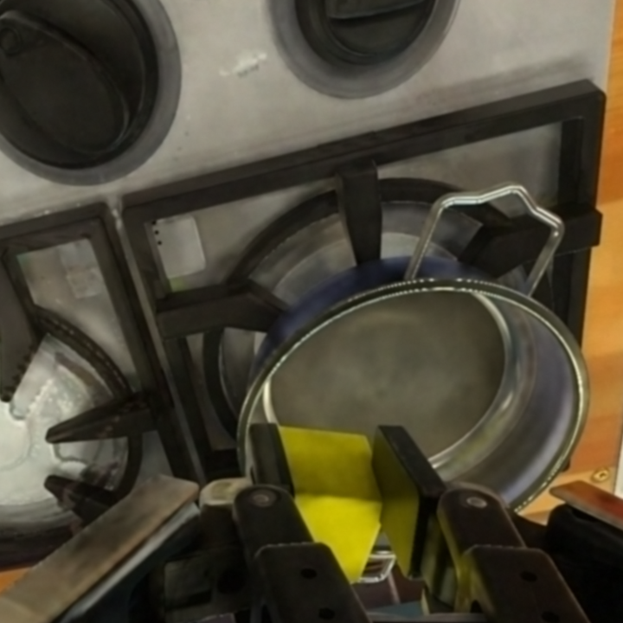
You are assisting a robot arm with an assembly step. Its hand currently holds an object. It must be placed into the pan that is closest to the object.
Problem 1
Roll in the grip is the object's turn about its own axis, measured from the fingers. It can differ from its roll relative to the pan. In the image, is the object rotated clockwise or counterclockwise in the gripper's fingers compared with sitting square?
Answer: clockwise
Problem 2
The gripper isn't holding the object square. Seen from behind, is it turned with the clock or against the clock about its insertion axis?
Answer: It's turned with the clock.
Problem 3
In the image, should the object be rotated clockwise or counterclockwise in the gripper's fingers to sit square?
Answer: counterclockwise
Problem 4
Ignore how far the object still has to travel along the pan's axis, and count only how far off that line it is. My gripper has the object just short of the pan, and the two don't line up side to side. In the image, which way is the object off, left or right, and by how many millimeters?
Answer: Left, 31.1 mm
